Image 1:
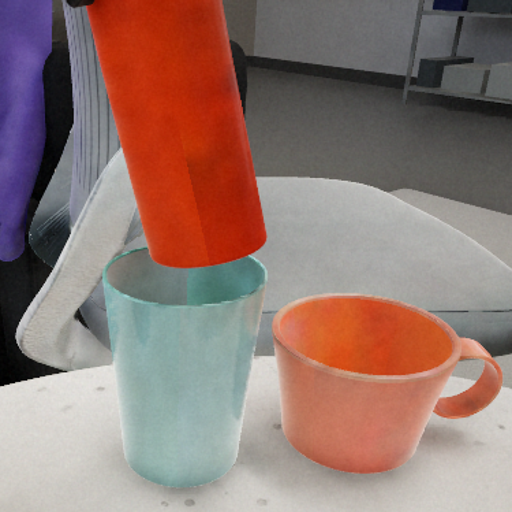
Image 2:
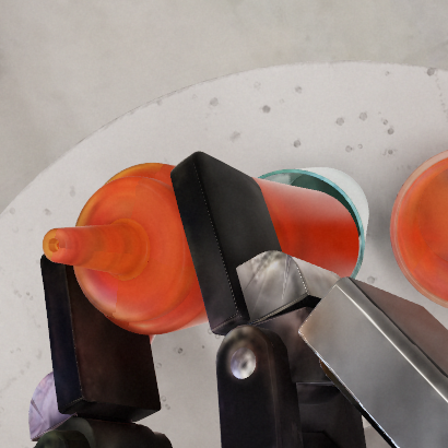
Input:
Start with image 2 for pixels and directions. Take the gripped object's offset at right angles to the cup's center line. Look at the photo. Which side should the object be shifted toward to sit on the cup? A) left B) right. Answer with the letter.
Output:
A

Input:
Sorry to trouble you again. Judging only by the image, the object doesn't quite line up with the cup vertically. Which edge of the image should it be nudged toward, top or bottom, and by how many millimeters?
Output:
Bottom, 1.0 mm

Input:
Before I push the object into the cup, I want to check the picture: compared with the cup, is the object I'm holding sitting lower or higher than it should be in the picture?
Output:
higher

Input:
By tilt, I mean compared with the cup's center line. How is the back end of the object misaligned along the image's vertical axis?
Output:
Tilted up

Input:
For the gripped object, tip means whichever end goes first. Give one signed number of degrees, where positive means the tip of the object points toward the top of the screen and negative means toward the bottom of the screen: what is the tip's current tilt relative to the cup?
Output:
-6

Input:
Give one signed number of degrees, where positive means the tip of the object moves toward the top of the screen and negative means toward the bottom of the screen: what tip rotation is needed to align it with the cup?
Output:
6

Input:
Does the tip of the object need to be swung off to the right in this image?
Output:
No.

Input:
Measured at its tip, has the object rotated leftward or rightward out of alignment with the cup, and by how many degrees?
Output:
Rightward, 9°

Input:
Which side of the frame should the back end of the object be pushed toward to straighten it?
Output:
Right
